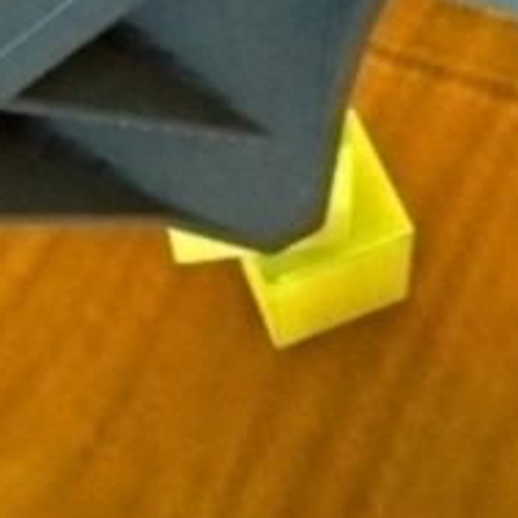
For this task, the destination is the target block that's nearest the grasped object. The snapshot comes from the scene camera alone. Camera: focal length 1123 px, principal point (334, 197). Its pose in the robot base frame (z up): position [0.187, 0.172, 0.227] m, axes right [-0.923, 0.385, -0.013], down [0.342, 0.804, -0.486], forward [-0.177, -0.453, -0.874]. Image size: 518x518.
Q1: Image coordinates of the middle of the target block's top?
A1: (312, 192)
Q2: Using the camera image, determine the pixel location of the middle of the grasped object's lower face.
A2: (258, 186)
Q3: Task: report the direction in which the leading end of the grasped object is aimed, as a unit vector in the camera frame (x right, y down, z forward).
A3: [0.01, 0.55, 0.83]
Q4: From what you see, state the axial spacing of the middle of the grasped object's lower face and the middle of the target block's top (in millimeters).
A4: 6.4 mm
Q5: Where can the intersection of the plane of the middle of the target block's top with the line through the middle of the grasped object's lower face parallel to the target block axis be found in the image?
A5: (261, 203)
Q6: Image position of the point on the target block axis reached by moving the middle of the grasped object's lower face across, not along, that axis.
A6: (310, 175)
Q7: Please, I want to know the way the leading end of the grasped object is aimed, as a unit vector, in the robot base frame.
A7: [0.03, 0.07, -1.00]
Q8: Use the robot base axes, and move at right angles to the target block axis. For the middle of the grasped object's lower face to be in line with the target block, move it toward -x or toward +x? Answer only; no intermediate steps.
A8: -x
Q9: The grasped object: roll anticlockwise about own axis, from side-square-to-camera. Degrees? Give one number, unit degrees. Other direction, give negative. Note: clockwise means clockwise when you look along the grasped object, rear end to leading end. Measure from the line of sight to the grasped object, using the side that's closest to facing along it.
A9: 0
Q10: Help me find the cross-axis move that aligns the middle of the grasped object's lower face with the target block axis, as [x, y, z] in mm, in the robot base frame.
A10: [-9.4, 1.5, 0.0]
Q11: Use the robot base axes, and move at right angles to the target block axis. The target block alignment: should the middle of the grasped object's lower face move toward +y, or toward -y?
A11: +y
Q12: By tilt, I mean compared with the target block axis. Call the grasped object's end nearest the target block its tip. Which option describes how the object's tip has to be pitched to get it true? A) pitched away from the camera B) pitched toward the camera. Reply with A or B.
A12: A
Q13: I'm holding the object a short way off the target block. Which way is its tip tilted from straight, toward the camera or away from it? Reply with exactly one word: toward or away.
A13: toward
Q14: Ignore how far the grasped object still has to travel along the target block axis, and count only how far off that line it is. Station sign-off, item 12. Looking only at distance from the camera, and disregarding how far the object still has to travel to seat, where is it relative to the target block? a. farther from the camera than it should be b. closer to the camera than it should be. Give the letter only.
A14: b
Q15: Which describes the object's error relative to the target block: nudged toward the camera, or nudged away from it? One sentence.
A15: It's nudged toward the camera.
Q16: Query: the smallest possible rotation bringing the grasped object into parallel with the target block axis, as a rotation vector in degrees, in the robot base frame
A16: [-4, 2, 0]
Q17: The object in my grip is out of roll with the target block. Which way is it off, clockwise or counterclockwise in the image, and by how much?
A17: Clockwise, by 15°.
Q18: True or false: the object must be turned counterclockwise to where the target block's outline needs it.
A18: True
